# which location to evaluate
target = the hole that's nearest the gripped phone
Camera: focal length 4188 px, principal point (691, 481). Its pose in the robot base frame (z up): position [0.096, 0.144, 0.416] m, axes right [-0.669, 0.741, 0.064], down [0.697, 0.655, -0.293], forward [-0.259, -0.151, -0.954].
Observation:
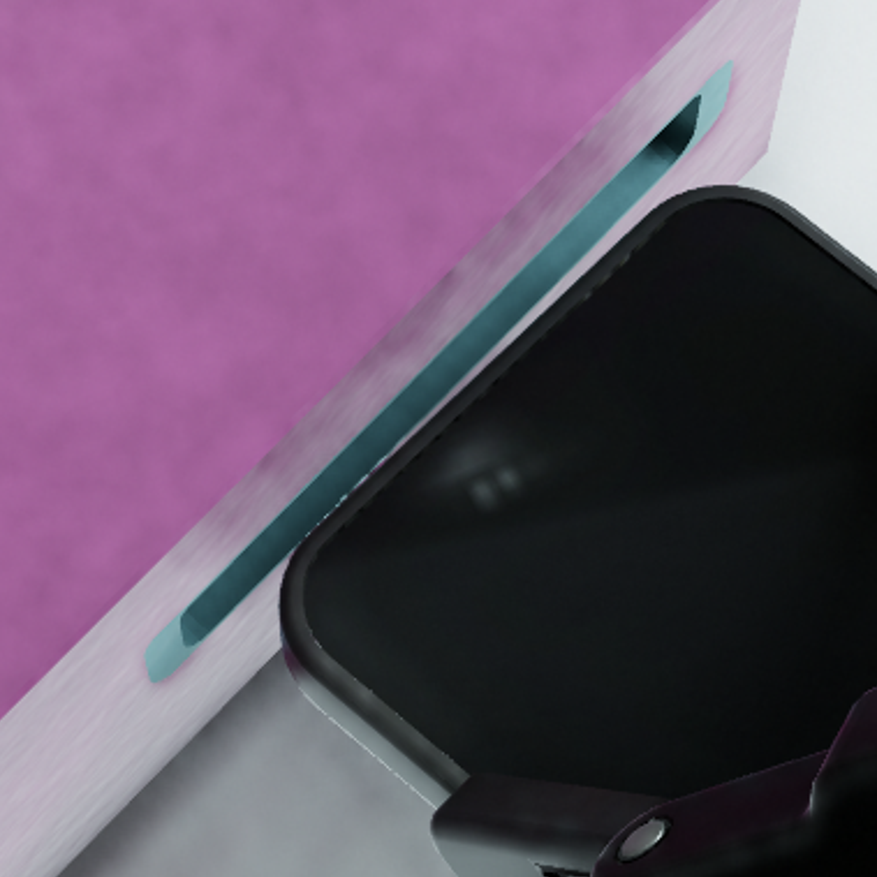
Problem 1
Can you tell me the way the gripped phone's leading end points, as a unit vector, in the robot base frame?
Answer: [0.01, -0.99, -0.12]
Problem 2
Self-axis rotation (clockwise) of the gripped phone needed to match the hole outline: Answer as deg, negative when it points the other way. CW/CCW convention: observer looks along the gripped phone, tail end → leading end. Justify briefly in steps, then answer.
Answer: Across its leading end, its midline runs from (270, 587) to (680, 198)
Matched to the hole, that would run from (273, 602) to (681, 180)
So it's rolled about 7° clockwise
Answer: -7
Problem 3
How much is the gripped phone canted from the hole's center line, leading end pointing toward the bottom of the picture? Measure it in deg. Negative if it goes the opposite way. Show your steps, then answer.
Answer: Leading end at (481, 387)
30 mm back along its center line: (718, 581)
If it were straight, that would be at (715, 595)
The difference has a component of 12.9 px toward the top of the picture
At about 10.7 px/mm, that's 12.9 / 10.7 = 1.2 mm
Its tail end leans asin(1.2 / 30) = 2° that way, so its leading end points toward the bottom of the picture
Answer: 2
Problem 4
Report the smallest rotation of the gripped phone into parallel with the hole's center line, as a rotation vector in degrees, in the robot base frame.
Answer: [-7, 0, -1]
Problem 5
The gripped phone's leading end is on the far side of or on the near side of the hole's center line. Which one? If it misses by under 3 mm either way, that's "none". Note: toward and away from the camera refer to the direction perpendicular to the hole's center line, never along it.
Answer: none
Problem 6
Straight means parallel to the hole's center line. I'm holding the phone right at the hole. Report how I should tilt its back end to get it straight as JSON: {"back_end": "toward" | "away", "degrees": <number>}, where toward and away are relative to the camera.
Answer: {"back_end": "away", "degrees": 6}
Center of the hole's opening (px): (446, 371)
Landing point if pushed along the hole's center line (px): (450, 360)
